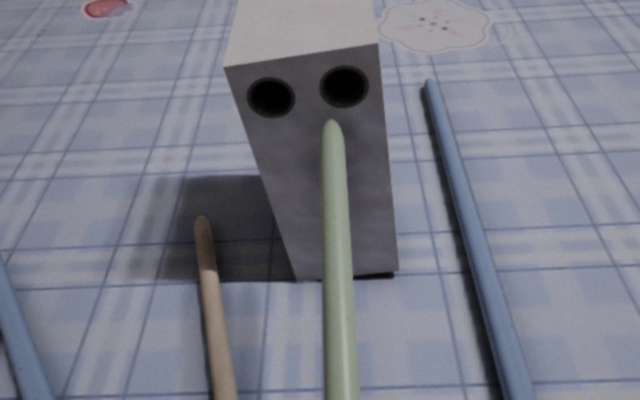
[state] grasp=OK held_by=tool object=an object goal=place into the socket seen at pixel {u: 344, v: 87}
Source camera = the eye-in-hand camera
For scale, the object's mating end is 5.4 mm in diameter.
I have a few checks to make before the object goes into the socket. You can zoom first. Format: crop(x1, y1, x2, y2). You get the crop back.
crop(240, 30, 440, 230)
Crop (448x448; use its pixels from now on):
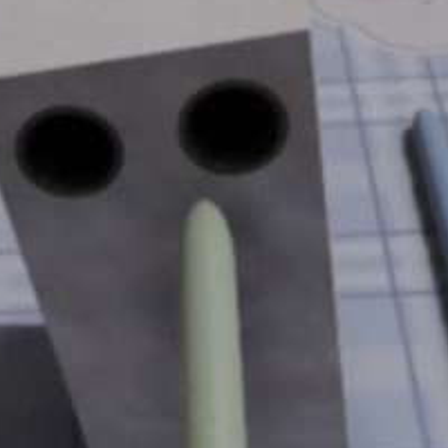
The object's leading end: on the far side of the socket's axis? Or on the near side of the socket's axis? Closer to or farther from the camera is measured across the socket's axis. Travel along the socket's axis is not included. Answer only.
Far side
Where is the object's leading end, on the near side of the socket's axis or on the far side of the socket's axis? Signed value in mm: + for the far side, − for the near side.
7.0
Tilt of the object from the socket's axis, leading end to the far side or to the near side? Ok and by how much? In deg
14° to the near side
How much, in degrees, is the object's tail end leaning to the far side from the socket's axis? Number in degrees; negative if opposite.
14
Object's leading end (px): (203, 202)
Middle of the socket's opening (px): (233, 129)
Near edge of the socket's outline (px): (231, 87)
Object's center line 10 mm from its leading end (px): (207, 287)
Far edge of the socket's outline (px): (234, 168)
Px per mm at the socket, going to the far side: 9.3
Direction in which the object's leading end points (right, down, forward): [-0.02, -0.86, 0.51]
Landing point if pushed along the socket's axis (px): (203, 193)
